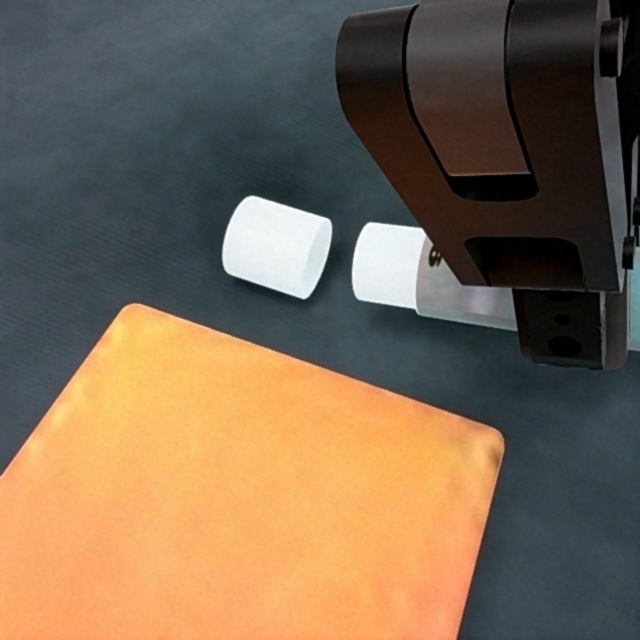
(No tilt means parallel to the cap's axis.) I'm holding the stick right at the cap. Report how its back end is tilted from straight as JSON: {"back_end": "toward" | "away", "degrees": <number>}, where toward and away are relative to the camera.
{"back_end": "toward", "degrees": 9}
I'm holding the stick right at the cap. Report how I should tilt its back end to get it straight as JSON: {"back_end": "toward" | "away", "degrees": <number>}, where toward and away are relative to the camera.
{"back_end": "away", "degrees": 9}
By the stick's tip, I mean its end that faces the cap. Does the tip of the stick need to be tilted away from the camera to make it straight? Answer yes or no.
no
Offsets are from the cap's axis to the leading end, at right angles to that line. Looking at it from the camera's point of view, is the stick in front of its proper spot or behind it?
front
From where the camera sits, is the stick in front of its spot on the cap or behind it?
in front
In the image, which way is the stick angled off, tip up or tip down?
Tip down
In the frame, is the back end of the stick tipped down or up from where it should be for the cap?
up
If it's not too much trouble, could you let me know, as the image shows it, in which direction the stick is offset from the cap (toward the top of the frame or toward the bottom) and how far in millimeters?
Toward the top of the frame, 4 mm
